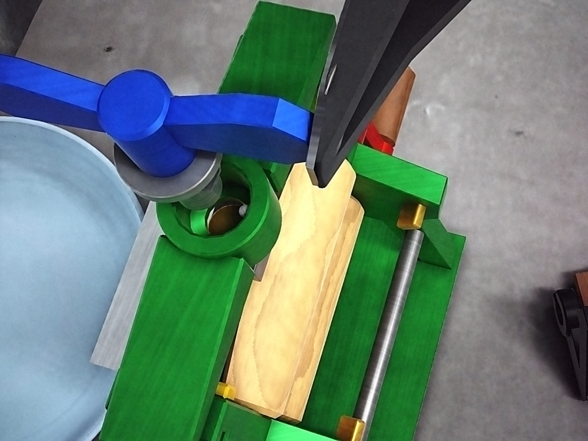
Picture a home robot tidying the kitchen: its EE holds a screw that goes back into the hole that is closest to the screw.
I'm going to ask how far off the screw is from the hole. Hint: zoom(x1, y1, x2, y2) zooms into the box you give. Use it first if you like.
zoom(120, 110, 300, 290)
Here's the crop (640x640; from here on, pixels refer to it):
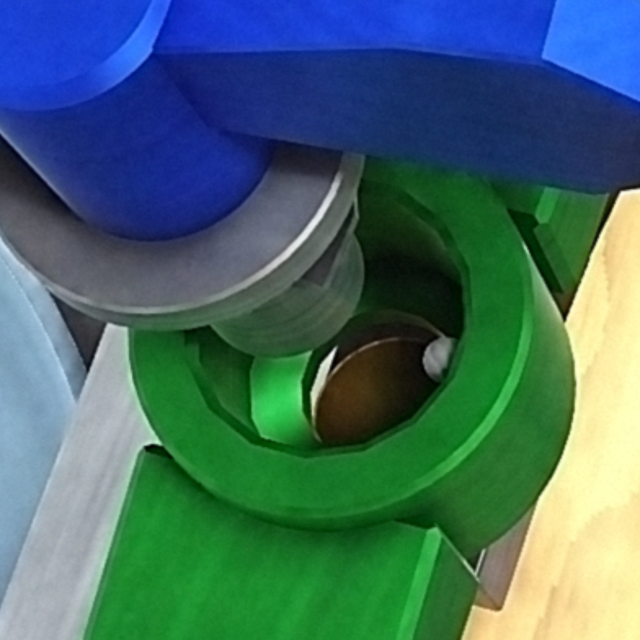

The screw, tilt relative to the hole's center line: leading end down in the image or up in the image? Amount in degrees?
1 degree up

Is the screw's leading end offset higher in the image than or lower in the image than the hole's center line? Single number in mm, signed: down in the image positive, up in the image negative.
-2

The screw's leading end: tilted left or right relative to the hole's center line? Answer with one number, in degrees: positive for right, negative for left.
-1
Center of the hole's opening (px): (327, 315)
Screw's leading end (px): (287, 284)
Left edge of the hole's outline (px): (191, 322)
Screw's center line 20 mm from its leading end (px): (209, 185)
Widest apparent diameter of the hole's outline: 282 px
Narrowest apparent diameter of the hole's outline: 253 px
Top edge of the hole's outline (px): (332, 184)
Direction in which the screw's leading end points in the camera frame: [0.14, 0.28, 0.95]
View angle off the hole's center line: 24 degrees
